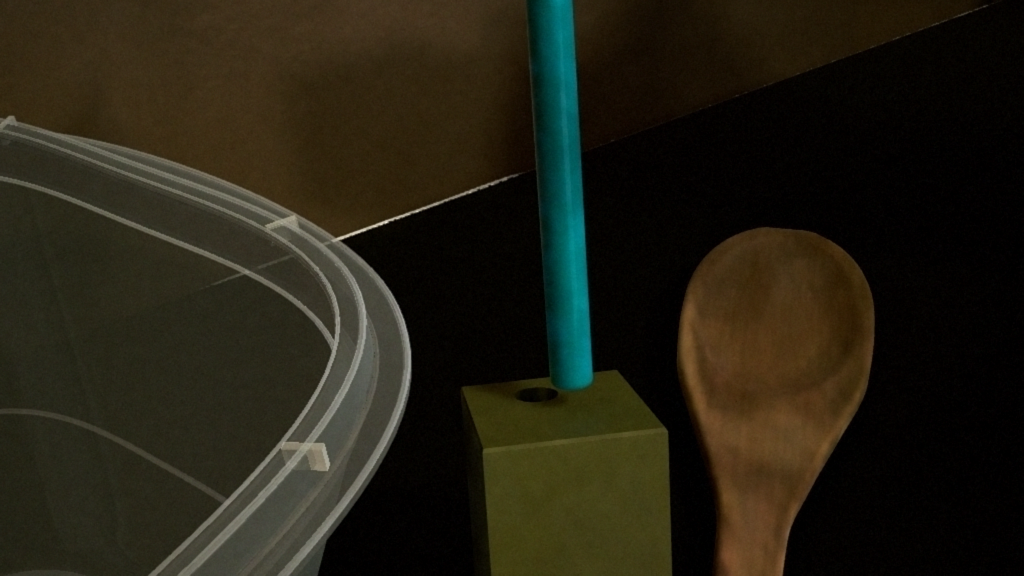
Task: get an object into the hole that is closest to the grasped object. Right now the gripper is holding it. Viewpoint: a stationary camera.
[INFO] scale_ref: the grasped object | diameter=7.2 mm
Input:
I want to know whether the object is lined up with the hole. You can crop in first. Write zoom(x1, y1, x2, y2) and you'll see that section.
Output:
zoom(440, 230, 690, 480)
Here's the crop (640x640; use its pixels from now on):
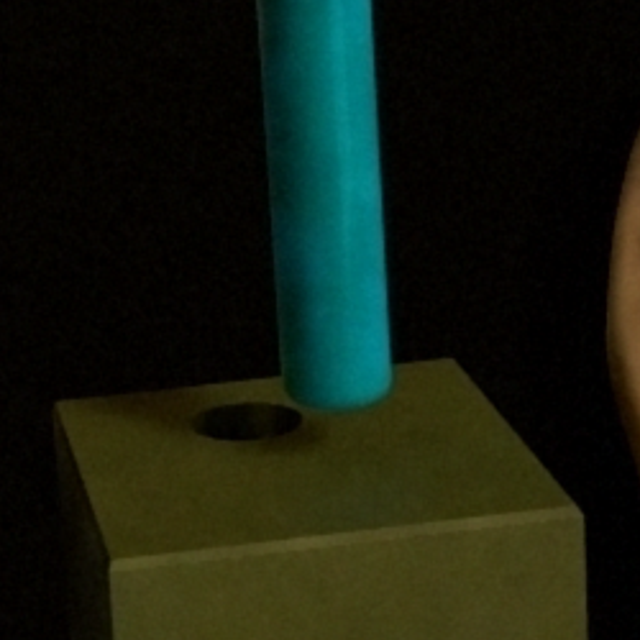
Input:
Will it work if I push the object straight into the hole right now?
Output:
No. Shift the object 6.2 mm left and 6.5 mm farther from the camera. Then slide it straight in.
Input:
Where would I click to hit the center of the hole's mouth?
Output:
(246, 421)
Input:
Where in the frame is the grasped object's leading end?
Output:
(337, 397)
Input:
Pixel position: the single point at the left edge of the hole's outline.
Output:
(189, 424)
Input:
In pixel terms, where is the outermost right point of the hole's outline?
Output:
(303, 418)
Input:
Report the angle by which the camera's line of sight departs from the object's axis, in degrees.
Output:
70°
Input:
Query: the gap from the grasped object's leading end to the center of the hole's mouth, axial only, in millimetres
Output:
3.6 mm
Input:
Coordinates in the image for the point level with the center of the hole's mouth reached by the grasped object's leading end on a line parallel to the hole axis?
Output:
(340, 449)
